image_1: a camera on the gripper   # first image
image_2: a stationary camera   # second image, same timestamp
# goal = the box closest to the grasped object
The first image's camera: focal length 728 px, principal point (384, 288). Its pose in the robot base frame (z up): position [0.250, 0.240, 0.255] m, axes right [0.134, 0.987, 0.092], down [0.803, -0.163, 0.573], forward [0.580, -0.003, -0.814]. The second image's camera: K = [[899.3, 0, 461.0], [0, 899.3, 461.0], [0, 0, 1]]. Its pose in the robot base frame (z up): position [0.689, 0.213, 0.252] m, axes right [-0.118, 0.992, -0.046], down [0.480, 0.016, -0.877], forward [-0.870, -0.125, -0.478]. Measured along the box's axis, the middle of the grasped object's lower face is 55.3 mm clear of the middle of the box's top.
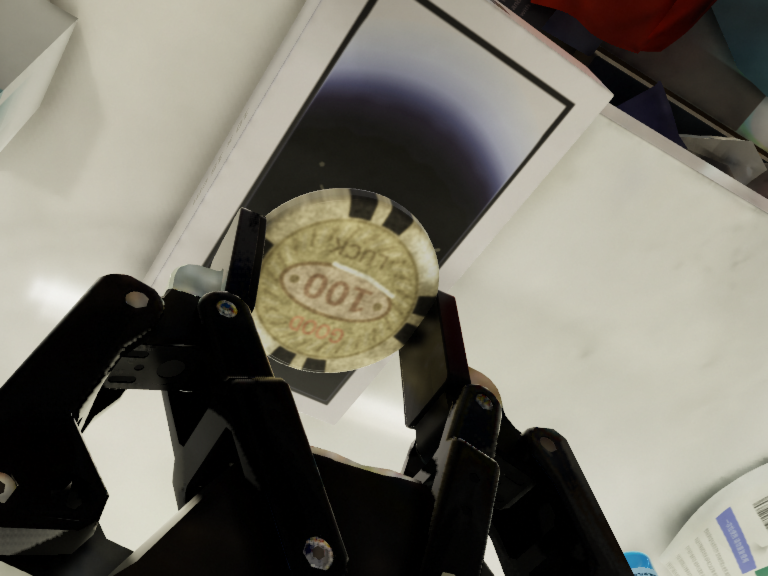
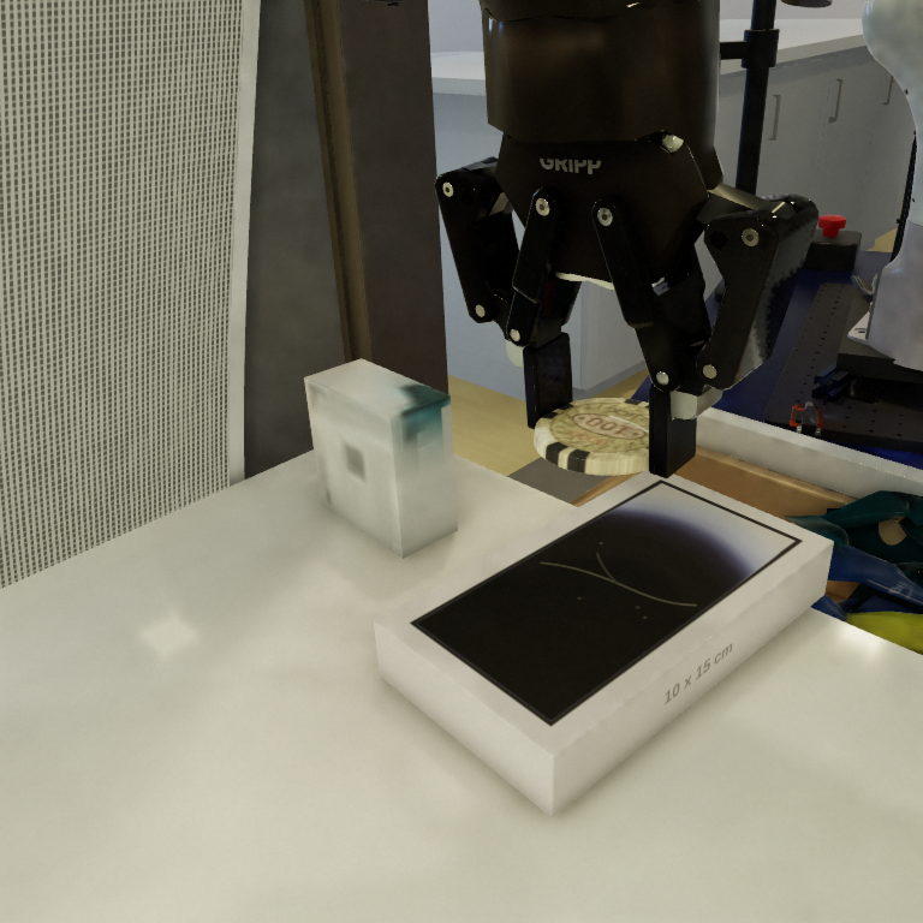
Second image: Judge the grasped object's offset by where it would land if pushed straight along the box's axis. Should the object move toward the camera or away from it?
toward
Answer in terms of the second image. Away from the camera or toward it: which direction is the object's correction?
Toward the camera.
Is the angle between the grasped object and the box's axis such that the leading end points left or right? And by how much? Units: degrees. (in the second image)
0°
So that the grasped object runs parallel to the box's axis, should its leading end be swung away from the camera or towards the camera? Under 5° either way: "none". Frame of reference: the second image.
none
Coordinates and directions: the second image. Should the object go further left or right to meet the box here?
right
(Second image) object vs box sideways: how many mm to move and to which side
5 mm, right
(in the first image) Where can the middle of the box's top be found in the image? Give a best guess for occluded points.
(349, 227)
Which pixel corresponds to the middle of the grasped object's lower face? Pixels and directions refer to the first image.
(334, 280)
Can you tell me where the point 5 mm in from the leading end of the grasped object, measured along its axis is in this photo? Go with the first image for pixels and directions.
(335, 290)
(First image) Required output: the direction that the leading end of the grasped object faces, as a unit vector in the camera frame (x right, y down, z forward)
[-0.10, -0.56, 0.82]
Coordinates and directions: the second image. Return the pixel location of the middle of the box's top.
(614, 578)
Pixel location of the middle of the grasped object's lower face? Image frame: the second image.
(606, 441)
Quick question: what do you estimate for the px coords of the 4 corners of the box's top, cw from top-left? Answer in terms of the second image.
(371, 620), (653, 464), (836, 540), (552, 758)
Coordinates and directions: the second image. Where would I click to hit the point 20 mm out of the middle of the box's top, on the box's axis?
(616, 538)
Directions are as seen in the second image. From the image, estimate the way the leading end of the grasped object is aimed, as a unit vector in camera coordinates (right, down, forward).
[0.04, 0.88, 0.46]
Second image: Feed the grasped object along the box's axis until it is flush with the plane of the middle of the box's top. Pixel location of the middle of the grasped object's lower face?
(602, 556)
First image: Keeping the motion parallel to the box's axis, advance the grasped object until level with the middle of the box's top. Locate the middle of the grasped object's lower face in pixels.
(328, 189)
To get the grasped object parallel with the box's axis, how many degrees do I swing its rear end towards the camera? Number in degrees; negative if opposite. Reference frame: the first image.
-1
